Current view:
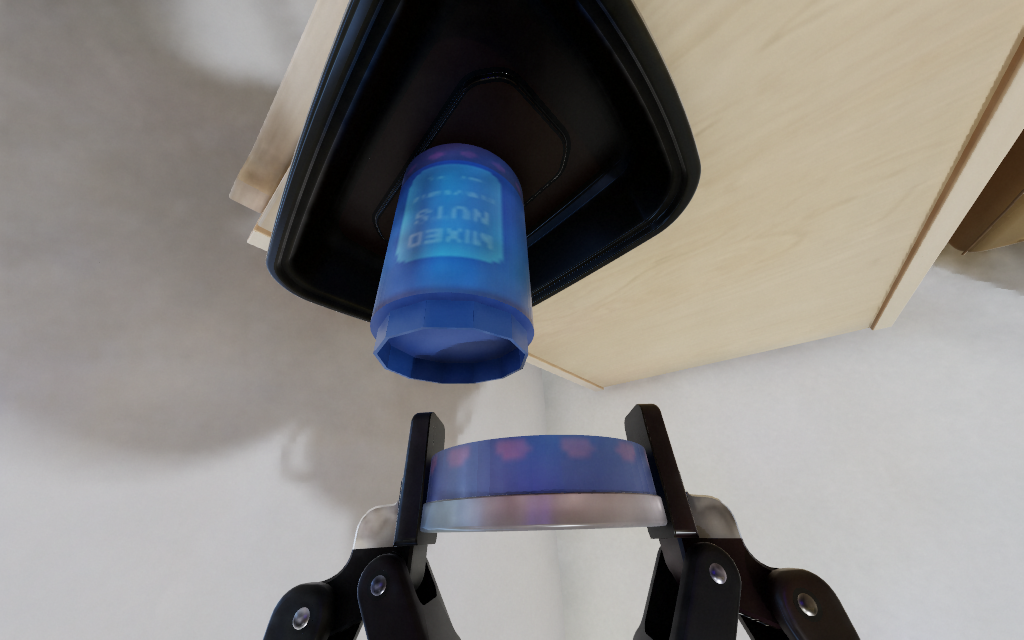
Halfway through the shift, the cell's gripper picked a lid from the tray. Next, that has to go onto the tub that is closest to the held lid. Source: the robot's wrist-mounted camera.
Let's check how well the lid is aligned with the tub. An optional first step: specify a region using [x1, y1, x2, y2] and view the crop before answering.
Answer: [320, 50, 910, 640]
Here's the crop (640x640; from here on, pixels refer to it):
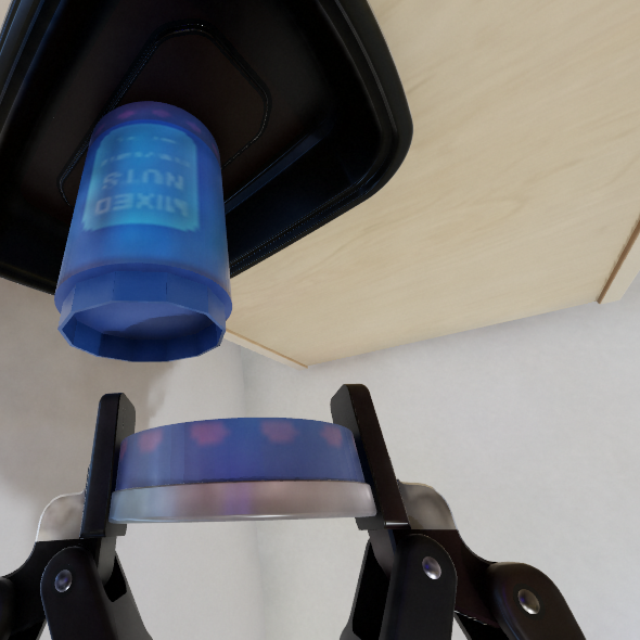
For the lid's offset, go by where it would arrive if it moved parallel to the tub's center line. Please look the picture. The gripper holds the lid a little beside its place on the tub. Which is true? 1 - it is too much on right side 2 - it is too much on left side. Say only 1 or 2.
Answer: 1
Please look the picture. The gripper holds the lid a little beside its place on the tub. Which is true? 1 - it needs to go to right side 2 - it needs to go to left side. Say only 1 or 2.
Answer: 2
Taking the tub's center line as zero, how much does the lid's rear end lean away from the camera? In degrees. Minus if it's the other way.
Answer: -5.4
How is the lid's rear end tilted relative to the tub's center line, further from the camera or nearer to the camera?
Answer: nearer
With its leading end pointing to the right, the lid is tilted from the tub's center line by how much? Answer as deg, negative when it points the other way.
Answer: 1.2
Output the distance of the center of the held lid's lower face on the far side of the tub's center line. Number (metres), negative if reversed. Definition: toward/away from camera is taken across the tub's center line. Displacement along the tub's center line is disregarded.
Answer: -0.0097
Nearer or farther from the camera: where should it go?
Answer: farther
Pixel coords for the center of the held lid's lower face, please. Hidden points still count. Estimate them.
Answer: (235,445)
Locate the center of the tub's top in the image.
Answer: (145,338)
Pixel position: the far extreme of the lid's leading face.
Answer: (223,460)
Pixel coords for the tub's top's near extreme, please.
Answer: (134,301)
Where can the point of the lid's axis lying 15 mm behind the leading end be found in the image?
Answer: (238,499)
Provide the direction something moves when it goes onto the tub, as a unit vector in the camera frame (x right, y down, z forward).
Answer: [-0.04, -0.87, 0.49]
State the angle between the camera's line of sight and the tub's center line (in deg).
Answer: 68.9°
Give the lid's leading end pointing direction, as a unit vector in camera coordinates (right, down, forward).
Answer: [-0.02, -0.82, 0.57]
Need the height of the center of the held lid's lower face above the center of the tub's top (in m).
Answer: 0.0415 m
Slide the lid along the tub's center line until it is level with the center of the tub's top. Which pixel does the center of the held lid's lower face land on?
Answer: (226,328)
